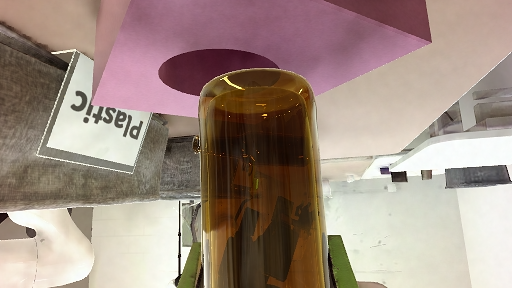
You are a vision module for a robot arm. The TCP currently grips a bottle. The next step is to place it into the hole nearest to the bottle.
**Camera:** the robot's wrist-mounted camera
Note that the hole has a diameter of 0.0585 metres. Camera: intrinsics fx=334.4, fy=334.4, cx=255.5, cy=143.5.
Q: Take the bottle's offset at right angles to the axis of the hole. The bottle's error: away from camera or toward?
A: Toward the camera.
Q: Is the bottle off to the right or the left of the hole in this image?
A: The right
